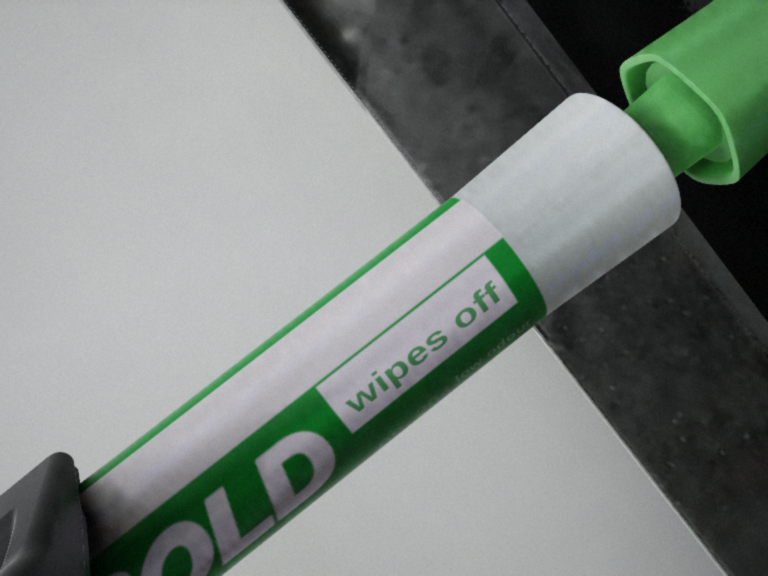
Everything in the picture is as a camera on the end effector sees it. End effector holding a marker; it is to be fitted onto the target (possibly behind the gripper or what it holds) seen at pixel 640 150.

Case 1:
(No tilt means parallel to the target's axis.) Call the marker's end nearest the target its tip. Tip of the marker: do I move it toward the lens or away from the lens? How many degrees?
Toward the lens, 5°
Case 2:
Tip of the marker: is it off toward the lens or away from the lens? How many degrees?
Away from the lens, 5°
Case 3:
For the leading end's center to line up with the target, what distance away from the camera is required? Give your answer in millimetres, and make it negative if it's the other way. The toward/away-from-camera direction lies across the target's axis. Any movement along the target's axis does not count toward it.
-0.6
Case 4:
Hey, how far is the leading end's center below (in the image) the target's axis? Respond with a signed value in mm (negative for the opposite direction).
-0.6
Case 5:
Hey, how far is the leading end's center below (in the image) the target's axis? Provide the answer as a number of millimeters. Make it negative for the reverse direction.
-0.6
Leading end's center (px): (620, 160)
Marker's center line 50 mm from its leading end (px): (276, 431)
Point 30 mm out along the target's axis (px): (436, 311)
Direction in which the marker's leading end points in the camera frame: [0.79, -0.61, 0.09]
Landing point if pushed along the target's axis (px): (636, 147)
